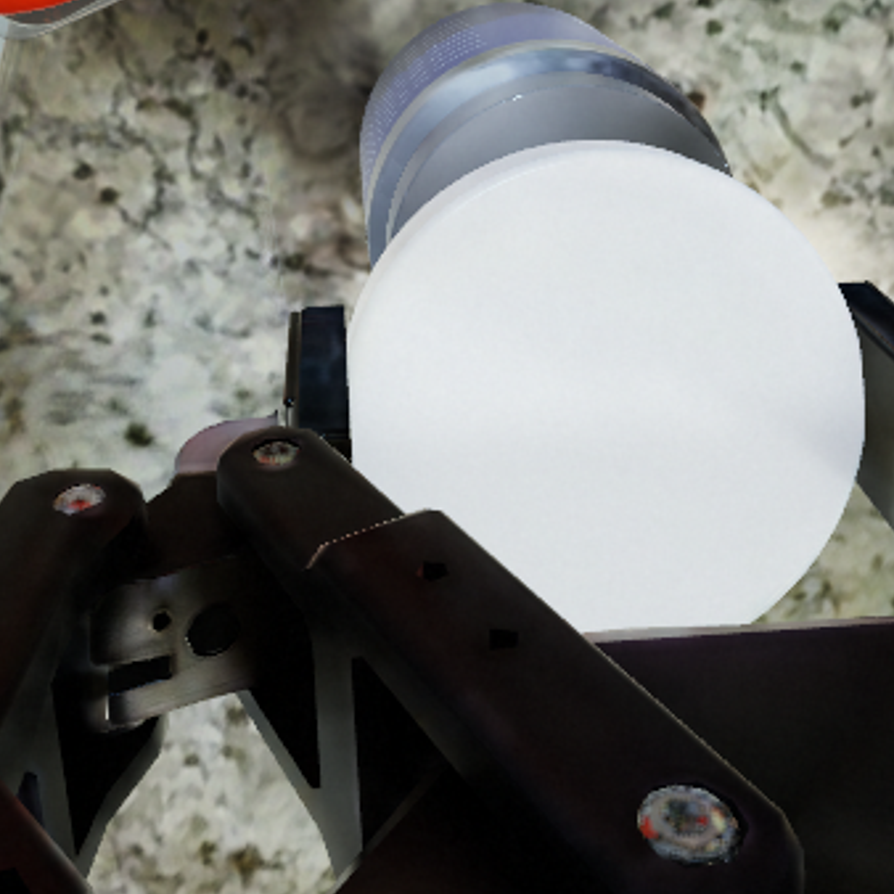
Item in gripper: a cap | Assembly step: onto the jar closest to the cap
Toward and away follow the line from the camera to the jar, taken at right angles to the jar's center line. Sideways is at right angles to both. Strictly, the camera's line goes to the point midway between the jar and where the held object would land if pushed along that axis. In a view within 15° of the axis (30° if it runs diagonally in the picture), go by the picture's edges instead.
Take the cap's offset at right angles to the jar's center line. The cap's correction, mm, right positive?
6 mm

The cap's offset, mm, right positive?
-6 mm

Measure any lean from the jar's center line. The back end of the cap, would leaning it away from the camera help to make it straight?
Yes

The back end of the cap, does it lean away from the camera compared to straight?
No

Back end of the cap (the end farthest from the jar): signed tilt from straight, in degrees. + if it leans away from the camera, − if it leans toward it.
-10°

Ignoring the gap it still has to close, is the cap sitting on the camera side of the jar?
No

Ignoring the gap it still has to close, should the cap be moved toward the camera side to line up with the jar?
Yes

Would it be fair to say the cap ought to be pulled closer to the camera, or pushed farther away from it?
pulled
